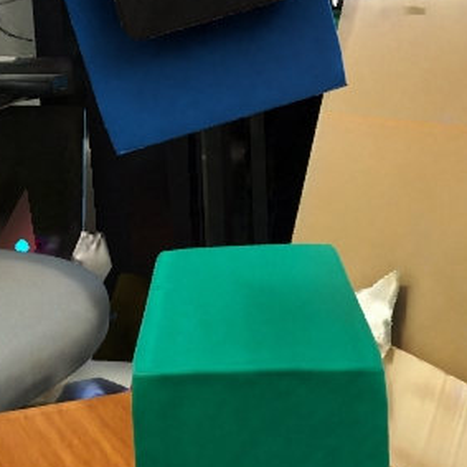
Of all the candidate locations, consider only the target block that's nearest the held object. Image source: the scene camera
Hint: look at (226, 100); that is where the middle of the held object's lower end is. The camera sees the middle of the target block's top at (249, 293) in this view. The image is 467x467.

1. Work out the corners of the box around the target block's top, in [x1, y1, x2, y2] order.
[125, 241, 393, 370]
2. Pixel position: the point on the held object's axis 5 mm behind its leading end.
(216, 64)
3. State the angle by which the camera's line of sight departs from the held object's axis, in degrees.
80 degrees
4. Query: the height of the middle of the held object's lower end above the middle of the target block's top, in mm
26.9 mm
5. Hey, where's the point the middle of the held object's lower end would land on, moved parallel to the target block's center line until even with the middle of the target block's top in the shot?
(234, 294)
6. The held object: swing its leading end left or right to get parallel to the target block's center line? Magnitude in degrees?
Left, 14 degrees
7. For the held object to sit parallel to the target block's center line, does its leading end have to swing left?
Yes
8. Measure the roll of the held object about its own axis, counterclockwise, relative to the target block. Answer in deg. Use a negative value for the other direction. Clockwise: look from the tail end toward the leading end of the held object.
0
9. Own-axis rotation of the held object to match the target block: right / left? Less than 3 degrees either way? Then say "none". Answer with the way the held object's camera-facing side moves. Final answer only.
none
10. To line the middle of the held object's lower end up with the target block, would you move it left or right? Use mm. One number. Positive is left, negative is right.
-2.1
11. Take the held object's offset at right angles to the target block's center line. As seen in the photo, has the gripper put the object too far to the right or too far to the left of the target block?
It has put it too far to the left.
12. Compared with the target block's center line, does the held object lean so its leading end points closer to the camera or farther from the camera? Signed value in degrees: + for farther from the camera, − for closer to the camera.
5
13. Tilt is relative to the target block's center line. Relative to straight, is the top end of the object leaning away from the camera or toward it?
It leans 5 degrees toward the camera.
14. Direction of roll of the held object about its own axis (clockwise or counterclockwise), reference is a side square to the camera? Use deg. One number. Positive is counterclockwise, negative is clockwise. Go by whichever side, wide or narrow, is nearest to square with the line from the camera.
-1
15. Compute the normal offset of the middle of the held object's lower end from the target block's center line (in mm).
2.1 mm
